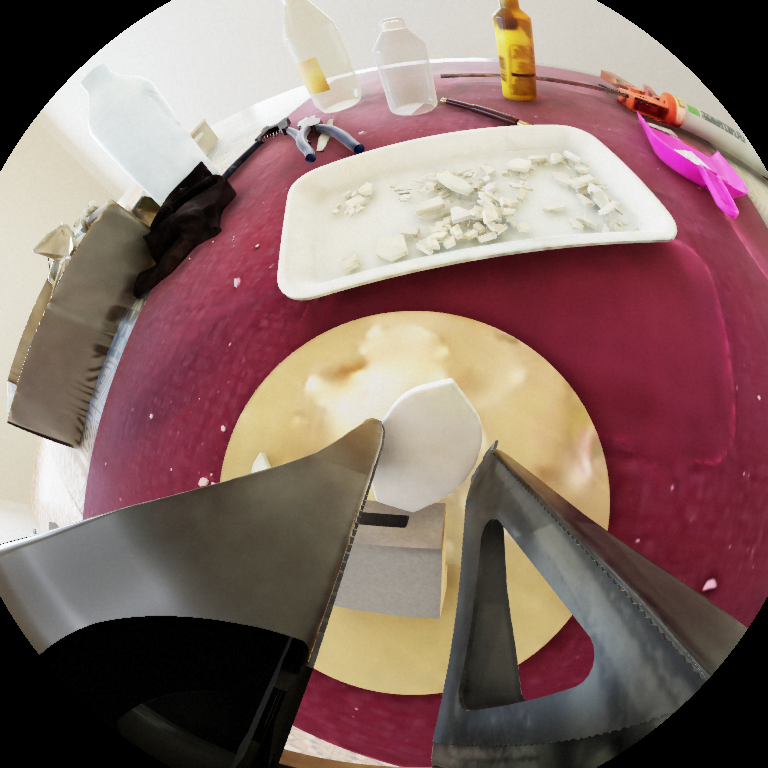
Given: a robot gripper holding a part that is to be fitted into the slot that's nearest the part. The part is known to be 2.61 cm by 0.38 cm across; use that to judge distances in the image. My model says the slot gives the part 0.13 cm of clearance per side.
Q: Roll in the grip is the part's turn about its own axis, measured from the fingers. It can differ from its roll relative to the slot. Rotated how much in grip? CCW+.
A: -5°
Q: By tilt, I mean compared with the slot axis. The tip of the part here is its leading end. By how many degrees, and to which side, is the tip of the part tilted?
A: 22° to the left
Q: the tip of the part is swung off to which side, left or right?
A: left
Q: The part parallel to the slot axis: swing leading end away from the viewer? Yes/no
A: no
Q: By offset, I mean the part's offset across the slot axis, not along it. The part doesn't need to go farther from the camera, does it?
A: Yes, it does.
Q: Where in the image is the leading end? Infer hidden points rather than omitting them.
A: (394, 504)
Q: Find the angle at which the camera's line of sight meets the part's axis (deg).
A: 45°
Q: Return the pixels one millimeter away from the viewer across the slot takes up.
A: 1.9
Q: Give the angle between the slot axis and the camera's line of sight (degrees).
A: 54°
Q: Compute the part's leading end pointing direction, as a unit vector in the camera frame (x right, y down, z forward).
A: [-0.32, 0.85, 0.42]
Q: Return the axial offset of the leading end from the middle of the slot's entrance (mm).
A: 7.1 mm
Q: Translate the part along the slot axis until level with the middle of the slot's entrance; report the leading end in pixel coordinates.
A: (395, 523)
